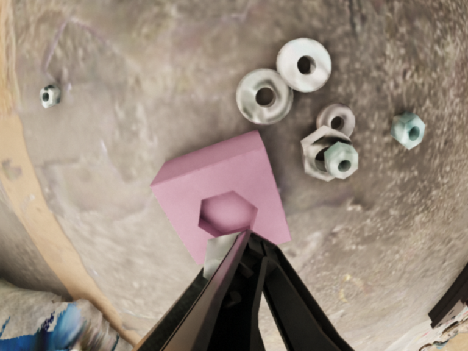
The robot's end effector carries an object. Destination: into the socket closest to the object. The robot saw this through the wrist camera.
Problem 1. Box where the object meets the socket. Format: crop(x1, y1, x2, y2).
crop(160, 140, 310, 290)
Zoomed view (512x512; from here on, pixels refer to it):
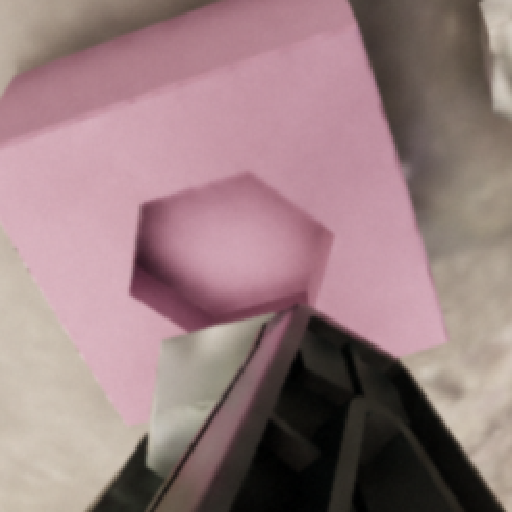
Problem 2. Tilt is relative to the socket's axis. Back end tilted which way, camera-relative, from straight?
Away from the camera.
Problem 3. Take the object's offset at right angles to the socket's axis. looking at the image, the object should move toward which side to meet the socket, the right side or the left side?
the left side
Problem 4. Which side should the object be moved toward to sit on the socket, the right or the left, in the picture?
left
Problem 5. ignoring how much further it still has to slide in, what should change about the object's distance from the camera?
make it closer
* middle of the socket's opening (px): (229, 266)
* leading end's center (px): (250, 380)
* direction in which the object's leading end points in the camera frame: [-0.01, -0.54, 0.84]
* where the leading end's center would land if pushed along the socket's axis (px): (249, 286)
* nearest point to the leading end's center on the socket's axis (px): (227, 359)
